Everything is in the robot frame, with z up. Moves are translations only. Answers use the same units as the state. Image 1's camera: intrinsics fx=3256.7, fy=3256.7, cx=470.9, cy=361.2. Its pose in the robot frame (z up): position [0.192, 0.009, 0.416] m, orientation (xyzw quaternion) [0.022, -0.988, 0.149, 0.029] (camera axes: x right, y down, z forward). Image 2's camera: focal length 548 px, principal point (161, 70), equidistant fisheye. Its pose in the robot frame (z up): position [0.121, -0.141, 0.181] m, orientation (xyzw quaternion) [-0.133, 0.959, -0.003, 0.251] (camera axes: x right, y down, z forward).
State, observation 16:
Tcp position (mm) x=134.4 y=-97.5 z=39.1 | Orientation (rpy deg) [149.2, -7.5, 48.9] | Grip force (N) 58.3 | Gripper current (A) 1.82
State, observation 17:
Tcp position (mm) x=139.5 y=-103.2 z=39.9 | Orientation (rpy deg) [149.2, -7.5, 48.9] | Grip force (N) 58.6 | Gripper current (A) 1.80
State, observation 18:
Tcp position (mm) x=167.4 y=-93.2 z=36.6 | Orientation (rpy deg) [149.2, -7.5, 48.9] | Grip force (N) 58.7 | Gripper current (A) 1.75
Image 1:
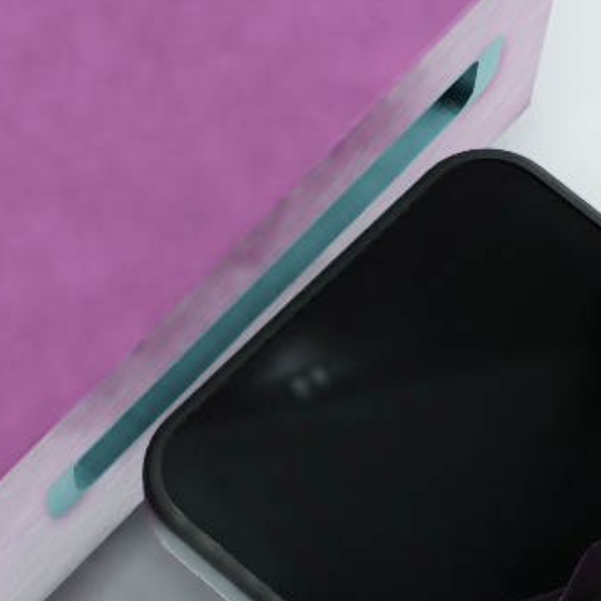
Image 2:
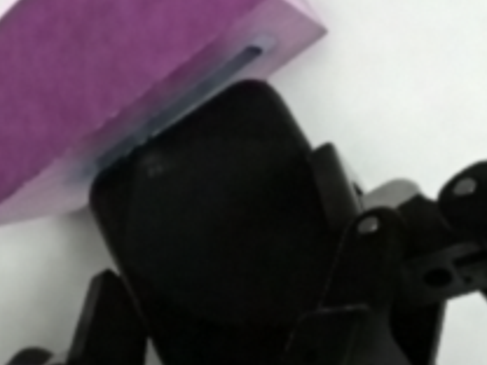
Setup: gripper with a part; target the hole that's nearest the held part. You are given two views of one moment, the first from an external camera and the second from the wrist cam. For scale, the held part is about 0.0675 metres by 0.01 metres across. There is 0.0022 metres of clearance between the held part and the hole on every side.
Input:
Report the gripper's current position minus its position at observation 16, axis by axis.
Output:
x=33.0 y=4.3 z=-2.5
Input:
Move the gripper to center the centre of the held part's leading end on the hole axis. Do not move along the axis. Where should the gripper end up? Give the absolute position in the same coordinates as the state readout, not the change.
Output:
x=166.9 y=-93.8 z=38.1
